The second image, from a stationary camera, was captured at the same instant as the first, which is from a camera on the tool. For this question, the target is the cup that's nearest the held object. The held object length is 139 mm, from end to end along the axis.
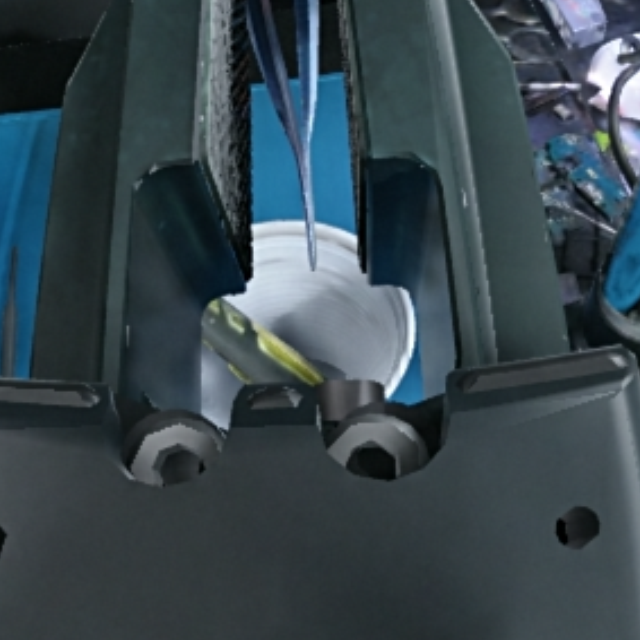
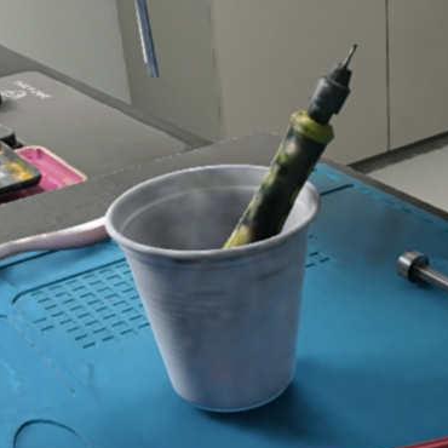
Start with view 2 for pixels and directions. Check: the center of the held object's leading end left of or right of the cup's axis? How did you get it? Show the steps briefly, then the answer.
Leading end at (153, 75), cup at (213, 204)
Gap along the axis ≈ 42.2 mm
Pushed straight in, it lands at (170, 205)
Its miss has a component of 42.0 px left
Scale that way ≈ 3.1 px/mm
Offset = 42.0 / 3.1 = 13.5 mm
Answer: left
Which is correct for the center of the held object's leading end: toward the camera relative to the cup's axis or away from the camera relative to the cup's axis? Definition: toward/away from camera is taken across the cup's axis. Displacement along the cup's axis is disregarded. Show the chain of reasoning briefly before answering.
View 2: leading end at (153, 75), cup at (213, 204)
View 1: leading end at (314, 256), cup at (279, 323)
Let g be the gap along the axis, d the offset away from view 2's camera, and s the offset to the right in view 2
s ≈ -13.5 mm
In view 2 it looks 40.3 mm out along the axis: 0.92 g + 0.39 d + 0.01 s = 40.3
In view 1 it looks 13.0 mm out along the axis: 0.51 g - 0.75 d + 0.42 s = 13.0
Solving: g = 42.3 mm, d = 3.9 mm
Answer: away
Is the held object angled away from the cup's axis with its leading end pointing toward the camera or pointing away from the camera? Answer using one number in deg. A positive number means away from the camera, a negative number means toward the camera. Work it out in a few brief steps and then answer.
If it were straight, the held object would be seen about 75° from end-on
It's seen about 78° from end-on
Its upper end leans 78 - 75 = 3° away from the camera, so its leading end points toward the camera
Answer: -3
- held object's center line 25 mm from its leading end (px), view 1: (306, 189)
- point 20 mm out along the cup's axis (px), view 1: (271, 283)
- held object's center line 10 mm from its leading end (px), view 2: (147, 41)
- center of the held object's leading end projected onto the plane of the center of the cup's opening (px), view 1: (324, 347)
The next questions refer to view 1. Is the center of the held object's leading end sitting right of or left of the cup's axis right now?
right
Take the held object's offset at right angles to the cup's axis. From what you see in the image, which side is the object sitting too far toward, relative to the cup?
The right
